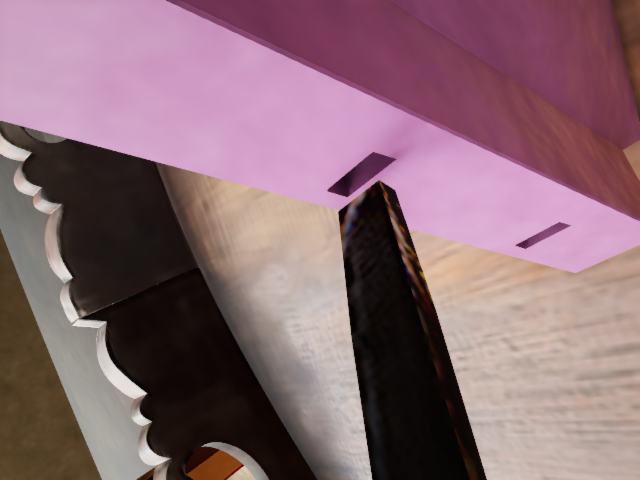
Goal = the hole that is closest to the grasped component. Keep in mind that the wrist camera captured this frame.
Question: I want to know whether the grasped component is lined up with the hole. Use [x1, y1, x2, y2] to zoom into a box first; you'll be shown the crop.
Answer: [200, 90, 590, 480]
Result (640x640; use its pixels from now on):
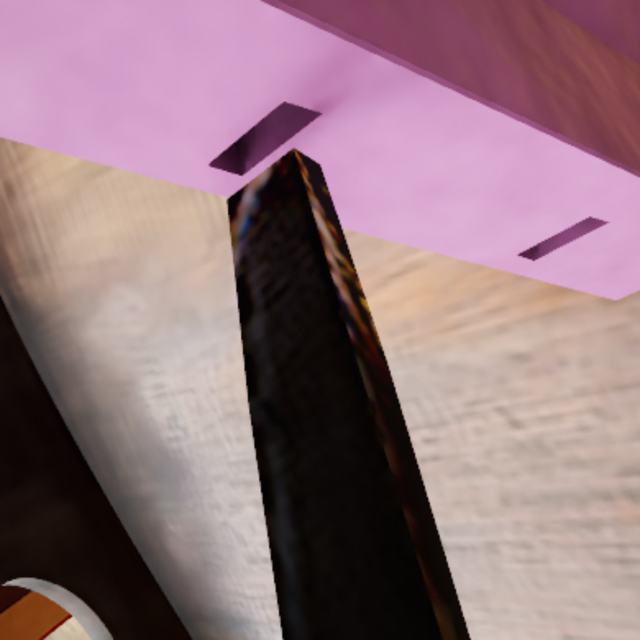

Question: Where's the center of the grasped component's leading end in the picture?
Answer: [272, 181]

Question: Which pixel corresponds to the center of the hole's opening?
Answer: [262, 140]

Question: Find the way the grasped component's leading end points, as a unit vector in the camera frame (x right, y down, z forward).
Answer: [-0.08, -0.77, 0.64]

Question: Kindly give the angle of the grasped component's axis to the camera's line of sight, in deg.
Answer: 47.0°

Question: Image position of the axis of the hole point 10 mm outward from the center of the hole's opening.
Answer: [285, 230]

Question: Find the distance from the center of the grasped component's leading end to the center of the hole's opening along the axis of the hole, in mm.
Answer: 4.4 mm

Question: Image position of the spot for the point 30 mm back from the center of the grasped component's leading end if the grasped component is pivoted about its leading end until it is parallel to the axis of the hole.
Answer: [352, 502]

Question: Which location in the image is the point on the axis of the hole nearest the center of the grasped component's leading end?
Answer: [272, 178]

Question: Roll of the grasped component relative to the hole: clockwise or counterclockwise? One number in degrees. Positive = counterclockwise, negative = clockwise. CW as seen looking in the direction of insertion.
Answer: -6.0

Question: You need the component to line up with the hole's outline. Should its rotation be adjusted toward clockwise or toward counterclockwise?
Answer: It should be adjusted toward counterclockwise.

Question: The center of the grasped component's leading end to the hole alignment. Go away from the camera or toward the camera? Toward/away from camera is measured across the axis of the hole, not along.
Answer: Toward

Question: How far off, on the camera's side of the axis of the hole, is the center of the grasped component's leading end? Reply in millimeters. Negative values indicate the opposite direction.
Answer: -0.6

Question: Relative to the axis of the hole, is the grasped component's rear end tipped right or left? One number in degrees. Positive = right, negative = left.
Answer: -2.4

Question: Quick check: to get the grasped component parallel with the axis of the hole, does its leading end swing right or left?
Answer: Left

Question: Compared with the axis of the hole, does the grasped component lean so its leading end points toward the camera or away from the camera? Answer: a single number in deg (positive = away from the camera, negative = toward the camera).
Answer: 13.1

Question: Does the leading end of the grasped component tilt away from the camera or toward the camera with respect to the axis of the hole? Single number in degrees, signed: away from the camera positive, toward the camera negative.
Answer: 13.1
